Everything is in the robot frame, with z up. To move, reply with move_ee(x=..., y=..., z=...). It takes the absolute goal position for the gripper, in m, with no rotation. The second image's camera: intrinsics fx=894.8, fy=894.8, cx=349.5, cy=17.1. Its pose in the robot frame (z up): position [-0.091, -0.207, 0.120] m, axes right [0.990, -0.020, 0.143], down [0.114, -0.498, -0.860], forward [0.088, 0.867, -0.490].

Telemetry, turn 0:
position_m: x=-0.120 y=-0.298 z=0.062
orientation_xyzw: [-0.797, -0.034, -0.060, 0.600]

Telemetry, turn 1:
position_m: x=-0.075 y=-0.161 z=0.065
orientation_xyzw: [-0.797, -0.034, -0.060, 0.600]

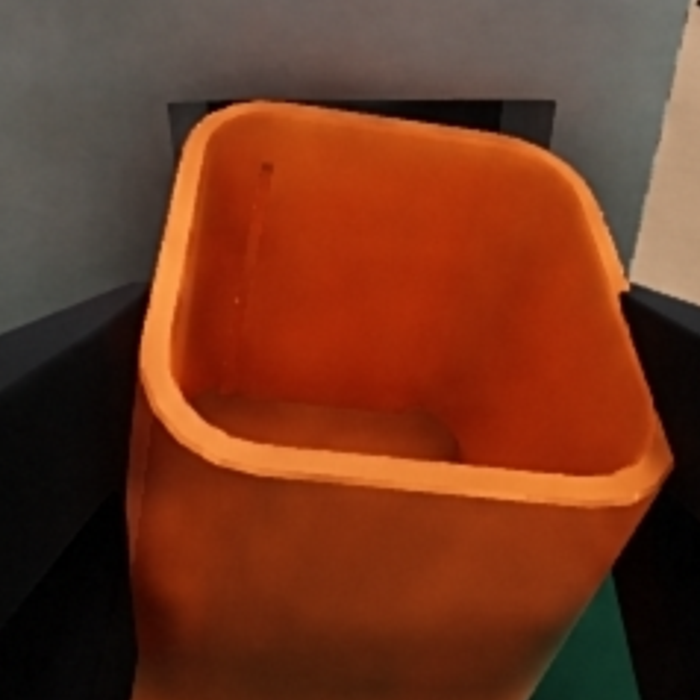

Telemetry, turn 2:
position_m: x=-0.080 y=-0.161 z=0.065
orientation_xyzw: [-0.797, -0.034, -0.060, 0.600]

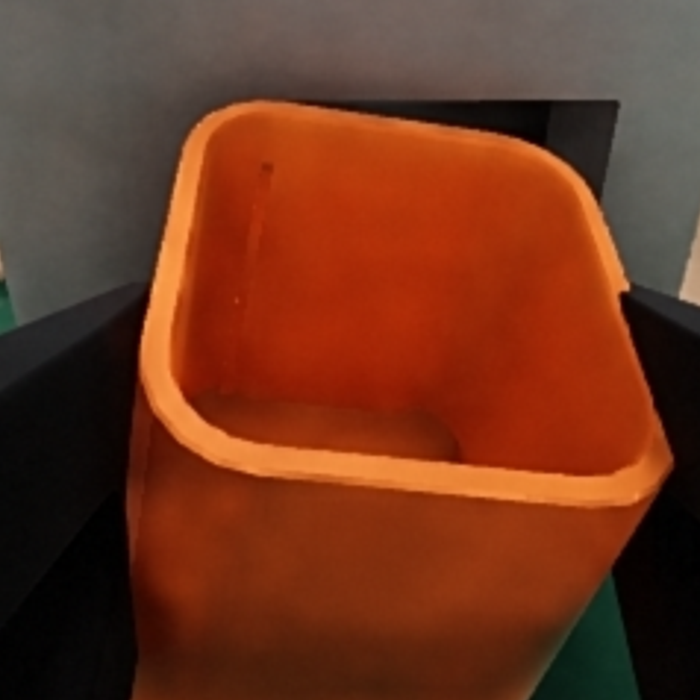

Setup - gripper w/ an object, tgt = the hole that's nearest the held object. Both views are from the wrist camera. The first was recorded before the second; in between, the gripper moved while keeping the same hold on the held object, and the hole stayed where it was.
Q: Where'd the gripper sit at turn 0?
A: x=-0.120 y=-0.298 z=0.062
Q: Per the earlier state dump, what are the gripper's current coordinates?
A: x=-0.080 y=-0.161 z=0.065
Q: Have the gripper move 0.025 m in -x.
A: move_ee(x=-0.105, y=-0.161, z=0.065)
